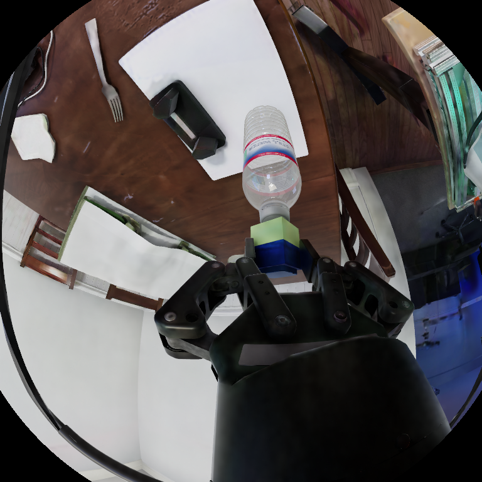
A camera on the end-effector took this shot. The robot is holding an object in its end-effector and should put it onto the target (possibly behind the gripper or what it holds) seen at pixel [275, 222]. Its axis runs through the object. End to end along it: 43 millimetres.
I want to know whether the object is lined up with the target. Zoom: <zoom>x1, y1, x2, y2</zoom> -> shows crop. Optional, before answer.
<zoom>220, 190, 320, 290</zoom>
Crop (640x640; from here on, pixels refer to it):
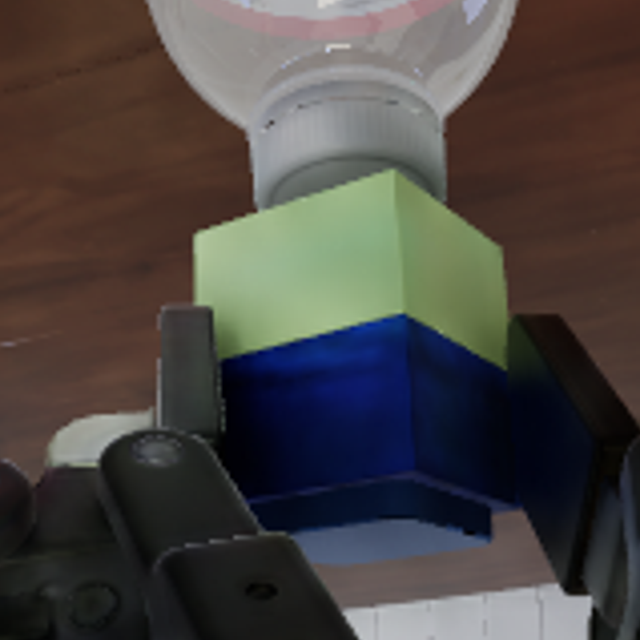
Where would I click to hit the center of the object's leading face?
(352, 239)
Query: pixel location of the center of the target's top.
(351, 205)
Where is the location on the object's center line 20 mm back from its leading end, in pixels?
(360, 375)
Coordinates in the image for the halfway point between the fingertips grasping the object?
(354, 369)
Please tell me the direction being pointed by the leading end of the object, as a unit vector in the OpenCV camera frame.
[0.01, -0.94, 0.34]
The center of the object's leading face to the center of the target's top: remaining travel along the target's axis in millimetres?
5.6 mm
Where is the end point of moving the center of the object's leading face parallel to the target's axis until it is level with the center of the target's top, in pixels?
(350, 206)
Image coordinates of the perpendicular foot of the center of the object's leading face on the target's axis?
(353, 238)
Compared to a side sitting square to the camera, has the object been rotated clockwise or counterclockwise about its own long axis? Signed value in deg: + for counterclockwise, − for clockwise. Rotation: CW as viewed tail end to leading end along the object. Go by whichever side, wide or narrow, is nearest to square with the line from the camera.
30
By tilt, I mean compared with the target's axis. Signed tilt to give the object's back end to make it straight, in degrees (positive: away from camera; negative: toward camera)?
-8°
